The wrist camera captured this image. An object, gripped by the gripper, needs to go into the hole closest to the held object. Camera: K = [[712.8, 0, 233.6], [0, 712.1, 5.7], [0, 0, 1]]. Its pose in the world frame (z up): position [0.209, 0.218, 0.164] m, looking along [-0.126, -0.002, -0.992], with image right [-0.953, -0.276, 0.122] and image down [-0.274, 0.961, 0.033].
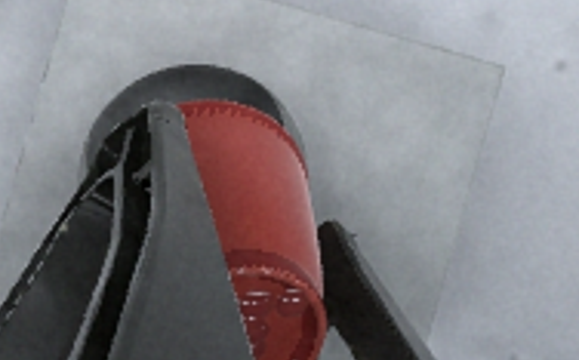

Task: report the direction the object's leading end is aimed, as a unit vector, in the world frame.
[0.18, -0.27, -0.95]
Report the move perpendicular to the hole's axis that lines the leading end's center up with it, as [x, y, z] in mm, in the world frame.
[-0.1, -0.8, 0.0]
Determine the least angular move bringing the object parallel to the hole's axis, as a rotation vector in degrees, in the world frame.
[16, 10, 0]
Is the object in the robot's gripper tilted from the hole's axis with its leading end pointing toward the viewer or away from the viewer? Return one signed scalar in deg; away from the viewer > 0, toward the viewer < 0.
-19
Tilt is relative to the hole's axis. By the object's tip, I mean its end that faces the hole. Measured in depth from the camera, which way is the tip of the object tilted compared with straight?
Toward the camera
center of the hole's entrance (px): [195, 179]
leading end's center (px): [197, 200]
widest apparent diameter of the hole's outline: 233 px
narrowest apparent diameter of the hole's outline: 224 px
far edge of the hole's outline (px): [221, 288]
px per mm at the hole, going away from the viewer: 5.3
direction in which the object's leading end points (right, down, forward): [-0.21, -0.34, 0.92]
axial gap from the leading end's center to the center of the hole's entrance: 10.5 mm
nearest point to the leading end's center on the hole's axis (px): [199, 195]
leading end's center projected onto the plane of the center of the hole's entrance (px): [193, 183]
